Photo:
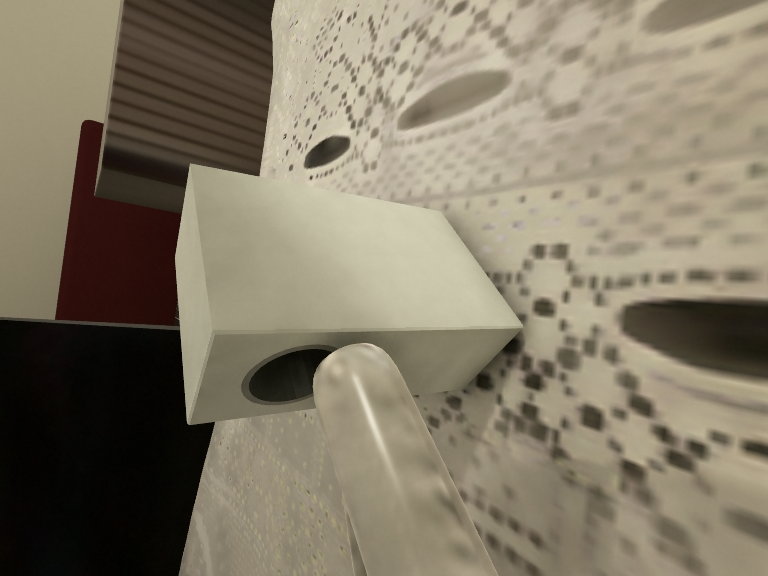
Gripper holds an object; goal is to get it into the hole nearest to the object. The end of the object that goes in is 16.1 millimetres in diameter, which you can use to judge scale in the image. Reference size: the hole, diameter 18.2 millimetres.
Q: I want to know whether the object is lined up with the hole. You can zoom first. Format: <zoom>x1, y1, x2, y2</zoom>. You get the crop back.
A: <zoom>130, 116, 590, 576</zoom>
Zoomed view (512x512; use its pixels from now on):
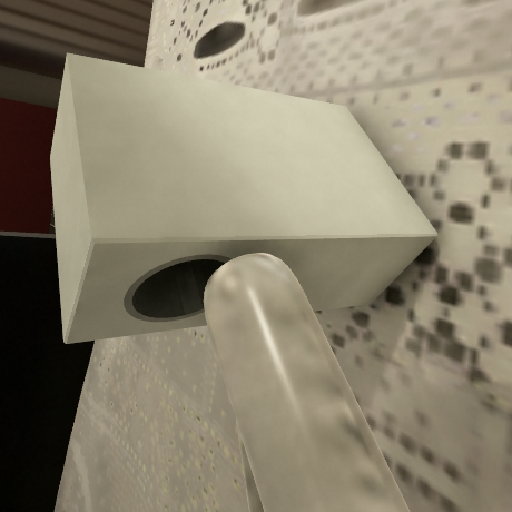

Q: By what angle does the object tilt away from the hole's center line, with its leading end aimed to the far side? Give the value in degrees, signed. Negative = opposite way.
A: -1

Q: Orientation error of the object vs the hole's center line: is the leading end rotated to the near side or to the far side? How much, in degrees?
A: 1 degree to the near side

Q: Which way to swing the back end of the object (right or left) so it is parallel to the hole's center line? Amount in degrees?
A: 1 degree left

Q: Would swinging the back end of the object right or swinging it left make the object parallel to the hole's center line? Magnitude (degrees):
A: 1 degree left

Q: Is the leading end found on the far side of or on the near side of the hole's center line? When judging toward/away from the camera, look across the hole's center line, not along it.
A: near side

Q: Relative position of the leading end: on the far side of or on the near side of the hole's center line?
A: near side
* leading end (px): x=241, y=271
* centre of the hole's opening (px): x=185, y=290
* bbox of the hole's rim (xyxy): [132, 259, 235, 318]
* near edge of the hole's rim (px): x=174, y=264
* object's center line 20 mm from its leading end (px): x=287, y=388
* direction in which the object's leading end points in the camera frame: [-0.38, -0.73, 0.57]
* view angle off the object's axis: 62 degrees
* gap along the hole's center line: 3.4 mm
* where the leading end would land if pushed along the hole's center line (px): x=235, y=254
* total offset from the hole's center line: 11.6 mm
